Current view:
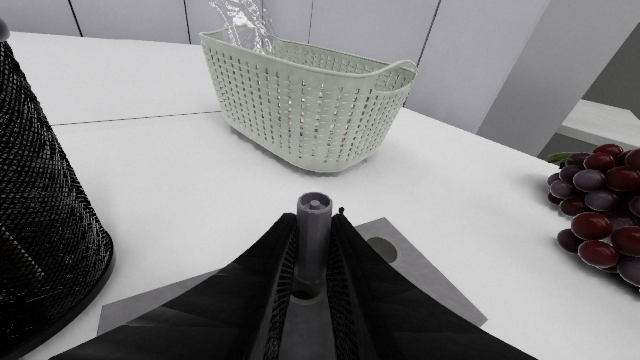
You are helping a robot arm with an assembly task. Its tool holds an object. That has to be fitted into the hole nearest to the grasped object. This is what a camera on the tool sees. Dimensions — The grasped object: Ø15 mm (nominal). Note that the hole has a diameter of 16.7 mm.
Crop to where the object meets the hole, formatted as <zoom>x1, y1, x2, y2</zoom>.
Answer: <zoom>240, 180, 390, 330</zoom>
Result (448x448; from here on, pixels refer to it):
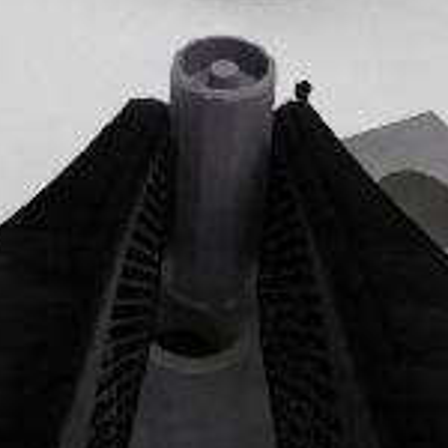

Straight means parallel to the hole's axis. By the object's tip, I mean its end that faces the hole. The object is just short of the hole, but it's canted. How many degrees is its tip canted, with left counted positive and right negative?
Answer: -5°

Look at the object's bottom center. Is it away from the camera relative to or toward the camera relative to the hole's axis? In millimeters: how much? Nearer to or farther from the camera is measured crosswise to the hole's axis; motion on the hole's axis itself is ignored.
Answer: away, 3 mm

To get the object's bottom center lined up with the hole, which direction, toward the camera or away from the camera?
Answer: toward

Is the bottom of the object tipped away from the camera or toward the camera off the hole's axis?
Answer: toward

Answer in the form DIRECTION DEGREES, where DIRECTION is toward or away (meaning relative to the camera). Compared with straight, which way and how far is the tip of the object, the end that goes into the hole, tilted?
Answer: toward 3
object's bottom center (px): [210, 270]
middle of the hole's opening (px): [193, 299]
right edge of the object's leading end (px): [262, 278]
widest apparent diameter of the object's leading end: 105 px
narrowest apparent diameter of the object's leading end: 88 px
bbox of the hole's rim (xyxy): [134, 248, 252, 357]
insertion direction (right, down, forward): [-0.15, 0.82, 0.55]
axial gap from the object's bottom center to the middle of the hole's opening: 2 mm
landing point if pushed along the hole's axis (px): [208, 279]
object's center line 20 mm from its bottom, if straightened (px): [230, 175]
